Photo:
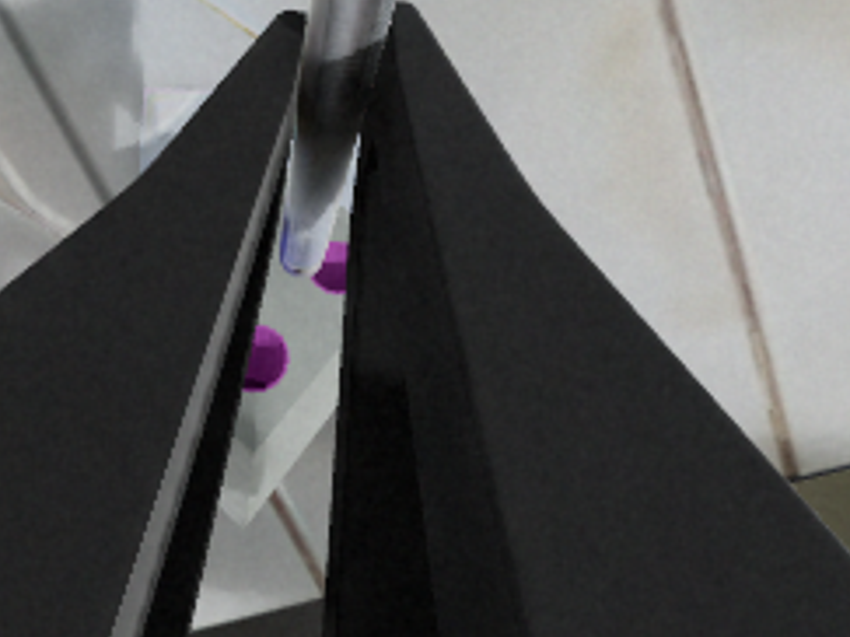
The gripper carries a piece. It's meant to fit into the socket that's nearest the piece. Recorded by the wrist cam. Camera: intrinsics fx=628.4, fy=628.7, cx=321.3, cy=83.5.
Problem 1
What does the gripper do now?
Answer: Tilt the piece's tail end 12 deg farther from the camera, pivoting on its leading end. Shift the piece 6 mm left and 6 mm closer to the camera. Then slide it straight in.
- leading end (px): [301, 256]
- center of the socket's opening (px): [255, 357]
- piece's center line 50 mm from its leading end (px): [334, 88]
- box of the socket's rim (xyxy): [223, 327, 286, 389]
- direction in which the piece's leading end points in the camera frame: [-0.10, 0.59, 0.80]
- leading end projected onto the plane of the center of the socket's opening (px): [287, 334]
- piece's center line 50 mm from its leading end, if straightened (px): [342, 27]
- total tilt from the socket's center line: 12 deg
